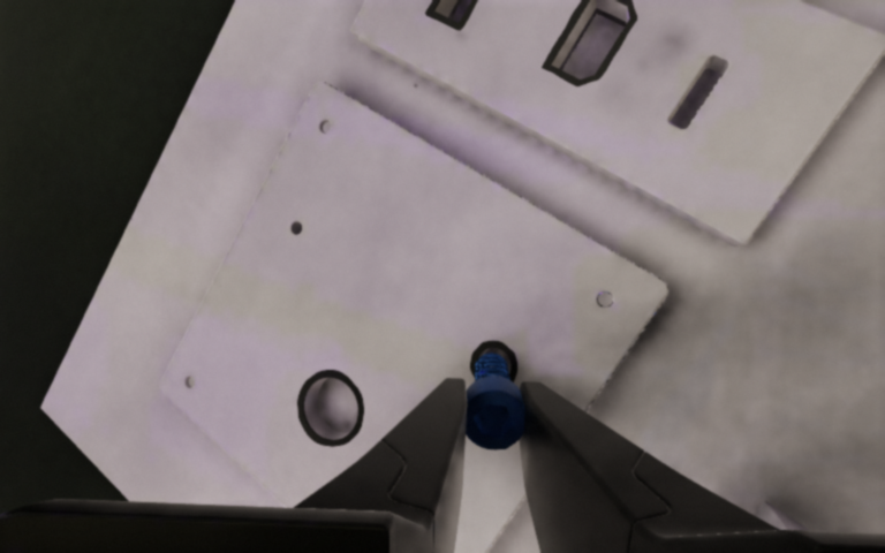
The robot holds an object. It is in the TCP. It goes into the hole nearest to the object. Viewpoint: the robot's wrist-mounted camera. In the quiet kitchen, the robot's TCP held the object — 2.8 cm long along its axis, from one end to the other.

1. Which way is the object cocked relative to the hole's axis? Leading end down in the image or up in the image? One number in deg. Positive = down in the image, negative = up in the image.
-12
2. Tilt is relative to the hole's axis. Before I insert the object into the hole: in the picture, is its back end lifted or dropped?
Dropped
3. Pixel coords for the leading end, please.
(491, 367)
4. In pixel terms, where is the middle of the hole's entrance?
(493, 365)
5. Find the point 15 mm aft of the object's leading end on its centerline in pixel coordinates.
(492, 393)
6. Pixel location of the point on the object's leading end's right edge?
(508, 367)
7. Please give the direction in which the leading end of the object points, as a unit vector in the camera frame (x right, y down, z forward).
[0.07, -0.20, 0.98]
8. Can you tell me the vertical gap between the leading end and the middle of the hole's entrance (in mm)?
2.0
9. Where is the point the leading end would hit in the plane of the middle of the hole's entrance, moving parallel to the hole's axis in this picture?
(493, 366)
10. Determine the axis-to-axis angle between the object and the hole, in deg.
18
